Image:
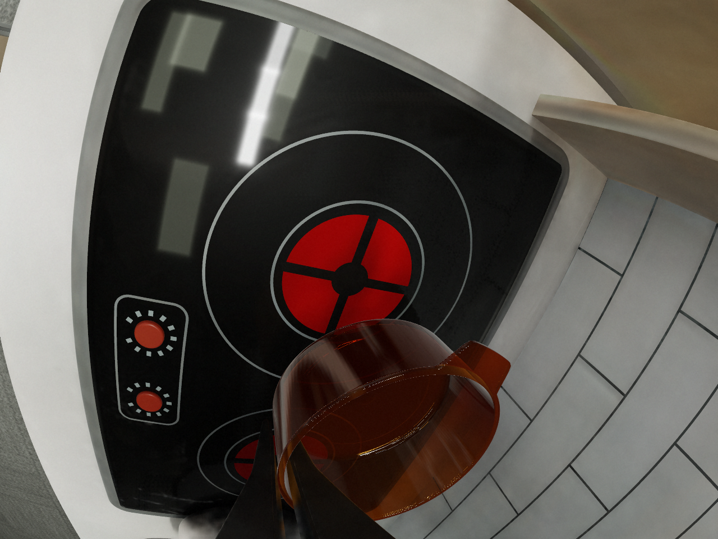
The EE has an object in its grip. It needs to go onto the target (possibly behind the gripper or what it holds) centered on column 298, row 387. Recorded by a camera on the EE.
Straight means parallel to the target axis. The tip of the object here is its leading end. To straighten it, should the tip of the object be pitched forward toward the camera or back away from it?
The tip should be pitched forward toward the camera.
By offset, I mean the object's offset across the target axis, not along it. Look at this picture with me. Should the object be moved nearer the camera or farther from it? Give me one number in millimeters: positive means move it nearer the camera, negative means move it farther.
+6 mm
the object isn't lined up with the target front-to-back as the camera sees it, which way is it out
back, away from the camera
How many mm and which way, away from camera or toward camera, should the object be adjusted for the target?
6 mm toward the camera.
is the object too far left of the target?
no
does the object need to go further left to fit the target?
yes
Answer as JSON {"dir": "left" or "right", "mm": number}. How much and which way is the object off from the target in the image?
{"dir": "right", "mm": 26}
